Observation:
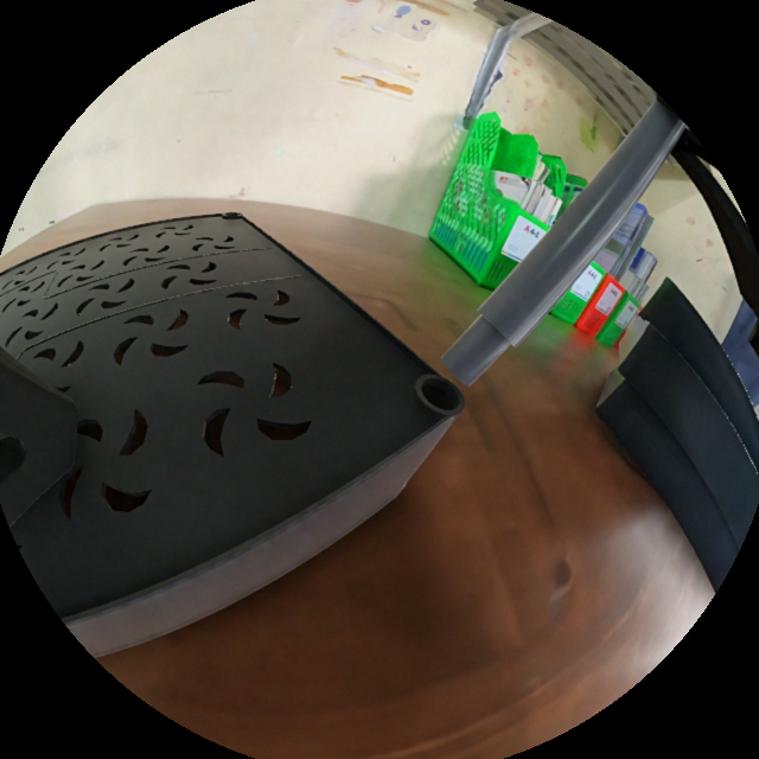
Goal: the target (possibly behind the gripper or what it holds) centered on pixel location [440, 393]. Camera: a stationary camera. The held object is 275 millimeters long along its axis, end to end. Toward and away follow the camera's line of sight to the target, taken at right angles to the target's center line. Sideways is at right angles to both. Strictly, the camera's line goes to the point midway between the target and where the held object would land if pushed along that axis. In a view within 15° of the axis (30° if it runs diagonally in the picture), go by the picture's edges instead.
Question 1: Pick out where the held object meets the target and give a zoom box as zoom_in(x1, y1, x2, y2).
zoom_in(340, 230, 580, 470)
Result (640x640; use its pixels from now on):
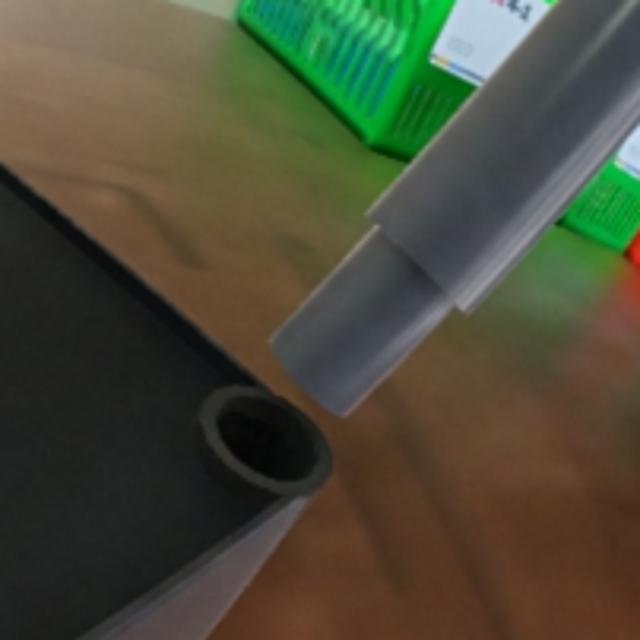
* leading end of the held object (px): (308, 376)
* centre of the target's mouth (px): (268, 436)
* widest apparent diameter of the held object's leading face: 107 px
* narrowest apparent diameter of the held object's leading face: 22 px
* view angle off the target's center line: 53.4°
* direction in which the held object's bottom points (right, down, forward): [-0.61, 0.68, 0.41]
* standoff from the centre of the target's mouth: 5 mm
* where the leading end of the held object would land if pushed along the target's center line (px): (287, 408)
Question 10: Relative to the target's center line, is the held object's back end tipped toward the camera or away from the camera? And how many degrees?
18.7° away
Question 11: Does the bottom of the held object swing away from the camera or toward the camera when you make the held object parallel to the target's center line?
away
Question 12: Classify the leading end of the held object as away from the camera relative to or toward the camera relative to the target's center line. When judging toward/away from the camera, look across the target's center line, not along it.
away
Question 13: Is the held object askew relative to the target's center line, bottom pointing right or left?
left
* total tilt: 22.4°
